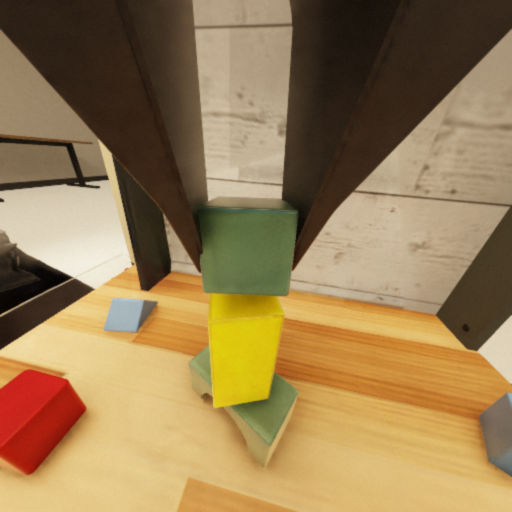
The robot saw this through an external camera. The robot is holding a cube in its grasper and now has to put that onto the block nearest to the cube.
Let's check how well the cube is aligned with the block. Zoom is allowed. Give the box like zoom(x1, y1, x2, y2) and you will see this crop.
zoom(160, 170, 330, 340)
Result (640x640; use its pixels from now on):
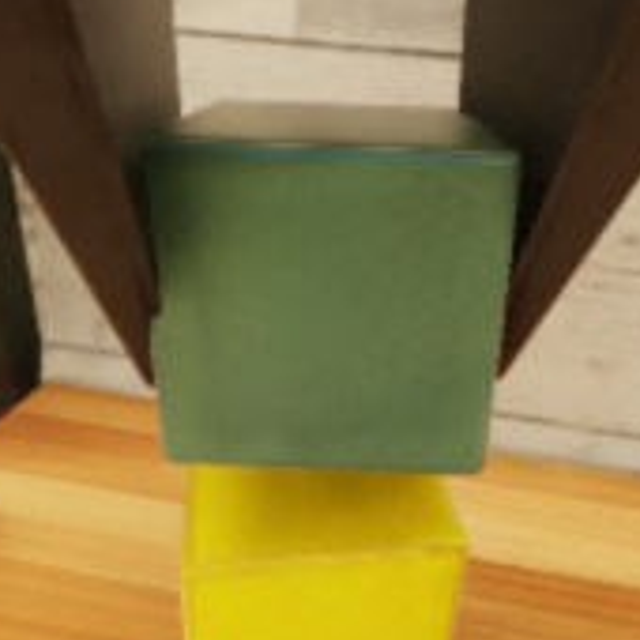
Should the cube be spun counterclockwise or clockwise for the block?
Counterclockwise
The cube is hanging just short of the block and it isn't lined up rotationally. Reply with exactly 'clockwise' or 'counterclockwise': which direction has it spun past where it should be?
clockwise
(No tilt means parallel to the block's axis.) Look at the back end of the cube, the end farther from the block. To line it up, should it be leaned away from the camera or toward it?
Toward it
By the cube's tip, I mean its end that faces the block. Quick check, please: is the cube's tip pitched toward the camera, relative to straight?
Yes
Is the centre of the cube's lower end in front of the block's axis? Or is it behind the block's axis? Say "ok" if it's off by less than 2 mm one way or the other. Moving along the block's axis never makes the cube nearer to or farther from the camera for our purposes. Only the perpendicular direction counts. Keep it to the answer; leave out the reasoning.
ok
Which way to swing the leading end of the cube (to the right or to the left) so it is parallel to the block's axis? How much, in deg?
left, 2°
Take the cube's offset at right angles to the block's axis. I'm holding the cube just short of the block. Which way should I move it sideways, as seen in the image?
Left.
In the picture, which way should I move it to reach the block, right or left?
left
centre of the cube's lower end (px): (332, 396)
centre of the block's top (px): (313, 461)
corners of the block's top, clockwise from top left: (188, 397), (405, 387), (473, 543), (178, 570)
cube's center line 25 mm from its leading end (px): (336, 163)
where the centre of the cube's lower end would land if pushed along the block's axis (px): (328, 461)
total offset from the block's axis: 1.7 mm
